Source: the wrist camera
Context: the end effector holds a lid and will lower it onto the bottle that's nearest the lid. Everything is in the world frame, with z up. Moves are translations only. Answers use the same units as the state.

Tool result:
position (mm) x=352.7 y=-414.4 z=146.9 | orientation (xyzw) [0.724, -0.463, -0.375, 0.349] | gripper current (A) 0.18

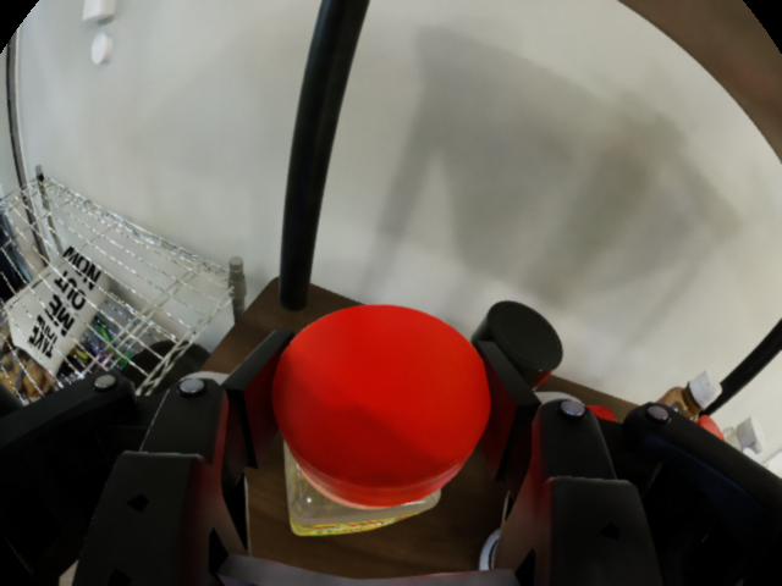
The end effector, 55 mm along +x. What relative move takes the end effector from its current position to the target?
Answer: x=55.0 y=0.0 z=0.0
